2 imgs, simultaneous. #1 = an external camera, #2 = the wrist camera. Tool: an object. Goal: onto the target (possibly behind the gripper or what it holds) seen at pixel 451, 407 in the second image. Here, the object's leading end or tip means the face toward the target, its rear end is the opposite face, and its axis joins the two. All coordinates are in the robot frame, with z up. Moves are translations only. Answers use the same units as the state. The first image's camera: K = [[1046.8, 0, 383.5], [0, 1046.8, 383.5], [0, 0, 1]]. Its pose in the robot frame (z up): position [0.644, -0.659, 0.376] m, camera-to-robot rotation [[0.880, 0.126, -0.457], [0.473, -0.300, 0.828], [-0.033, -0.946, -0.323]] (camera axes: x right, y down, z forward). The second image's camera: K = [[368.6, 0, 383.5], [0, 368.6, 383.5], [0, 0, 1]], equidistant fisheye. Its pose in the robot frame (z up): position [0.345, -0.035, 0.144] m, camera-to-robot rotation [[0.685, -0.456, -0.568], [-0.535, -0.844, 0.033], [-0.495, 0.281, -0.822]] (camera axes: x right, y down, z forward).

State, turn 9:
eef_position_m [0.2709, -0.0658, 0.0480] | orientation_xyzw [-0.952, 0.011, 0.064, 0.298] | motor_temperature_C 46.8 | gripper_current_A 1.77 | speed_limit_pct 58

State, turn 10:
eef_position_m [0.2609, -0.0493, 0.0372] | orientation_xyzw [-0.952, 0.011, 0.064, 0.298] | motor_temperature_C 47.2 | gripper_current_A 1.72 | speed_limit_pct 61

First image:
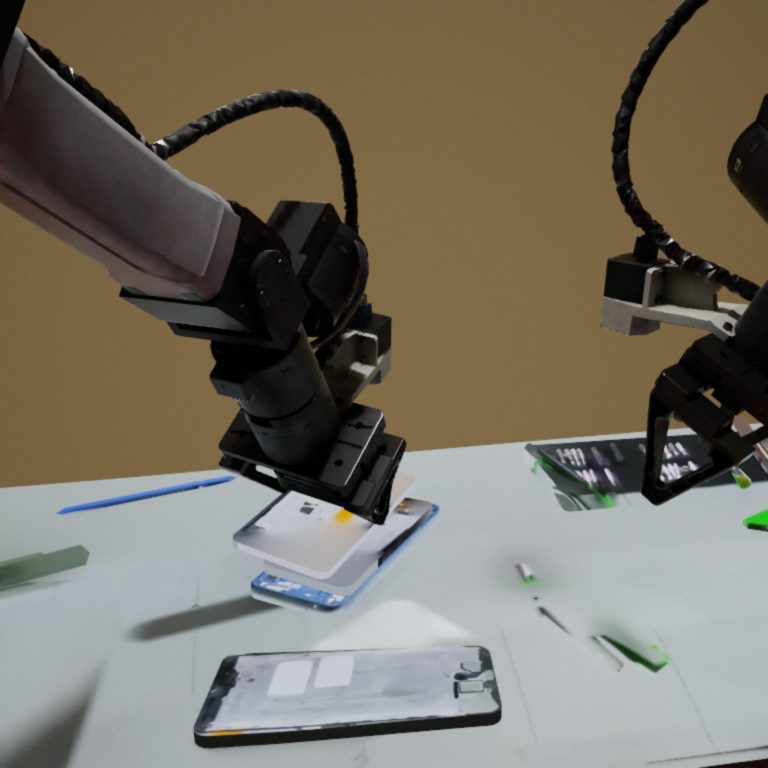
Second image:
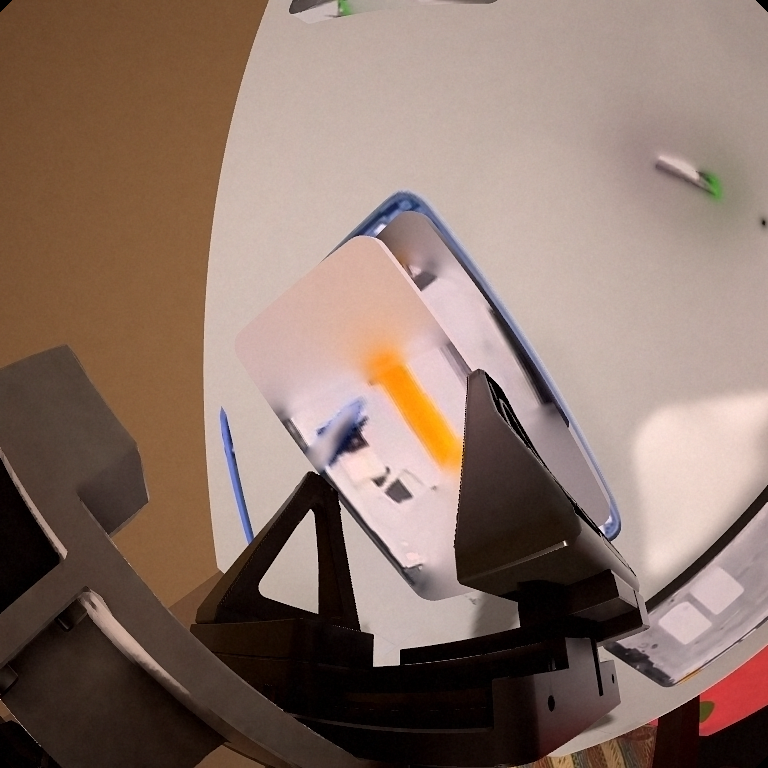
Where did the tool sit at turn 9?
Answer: [0.2709, -0.0658, 0.0480]
